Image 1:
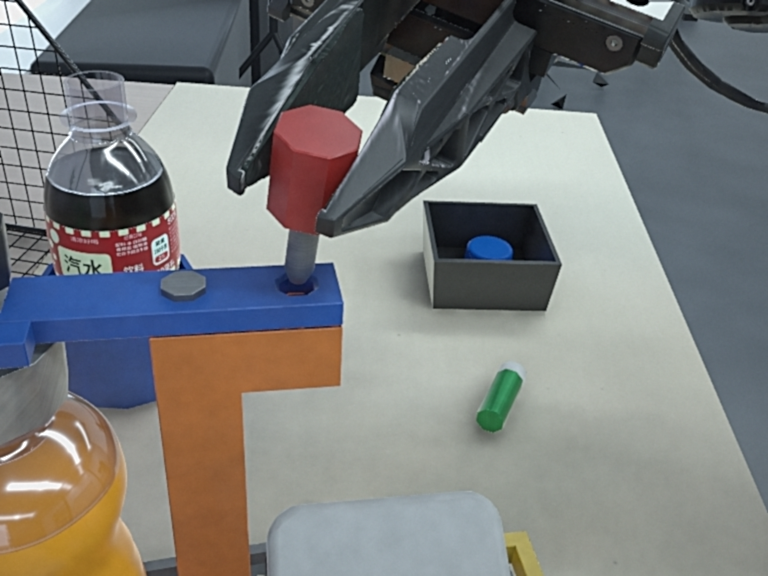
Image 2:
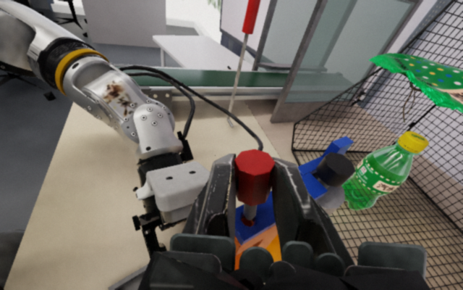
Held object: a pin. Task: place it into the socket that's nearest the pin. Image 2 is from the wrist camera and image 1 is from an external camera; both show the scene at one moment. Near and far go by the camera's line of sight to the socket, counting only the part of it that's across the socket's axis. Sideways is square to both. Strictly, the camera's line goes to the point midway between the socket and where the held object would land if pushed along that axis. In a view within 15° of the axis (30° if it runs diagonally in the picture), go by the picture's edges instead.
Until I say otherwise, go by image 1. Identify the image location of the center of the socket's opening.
(296, 283)
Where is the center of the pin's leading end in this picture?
(297, 278)
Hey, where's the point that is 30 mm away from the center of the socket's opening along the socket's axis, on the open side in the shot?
(296, 167)
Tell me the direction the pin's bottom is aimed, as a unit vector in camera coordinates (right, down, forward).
[-0.18, 0.70, 0.69]
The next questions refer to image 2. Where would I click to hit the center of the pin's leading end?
(249, 217)
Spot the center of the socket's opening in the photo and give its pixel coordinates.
(248, 218)
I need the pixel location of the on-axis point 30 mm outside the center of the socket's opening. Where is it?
(264, 188)
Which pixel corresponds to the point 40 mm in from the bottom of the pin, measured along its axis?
(254, 164)
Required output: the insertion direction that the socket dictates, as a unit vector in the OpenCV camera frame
[-0.19, 0.72, 0.67]
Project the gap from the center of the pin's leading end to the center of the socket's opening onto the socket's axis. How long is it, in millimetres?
1.4 mm
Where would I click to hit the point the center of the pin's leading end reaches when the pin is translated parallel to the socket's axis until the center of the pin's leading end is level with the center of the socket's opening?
(248, 218)
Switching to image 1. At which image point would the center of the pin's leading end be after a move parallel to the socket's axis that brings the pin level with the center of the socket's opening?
(297, 283)
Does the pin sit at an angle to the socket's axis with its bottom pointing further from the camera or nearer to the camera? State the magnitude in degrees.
Further, 11 degrees
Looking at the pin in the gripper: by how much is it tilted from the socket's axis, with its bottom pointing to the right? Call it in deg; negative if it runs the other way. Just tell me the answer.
-6
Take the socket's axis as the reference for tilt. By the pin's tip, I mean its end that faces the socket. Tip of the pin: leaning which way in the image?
Left
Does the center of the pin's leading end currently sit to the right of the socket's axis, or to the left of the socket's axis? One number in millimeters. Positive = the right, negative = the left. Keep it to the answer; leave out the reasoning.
0.1
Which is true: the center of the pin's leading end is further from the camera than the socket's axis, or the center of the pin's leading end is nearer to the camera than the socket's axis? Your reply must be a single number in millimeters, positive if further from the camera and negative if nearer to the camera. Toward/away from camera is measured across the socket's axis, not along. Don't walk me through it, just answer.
-0.1
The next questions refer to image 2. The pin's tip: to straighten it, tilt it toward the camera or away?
Away, by 2°.
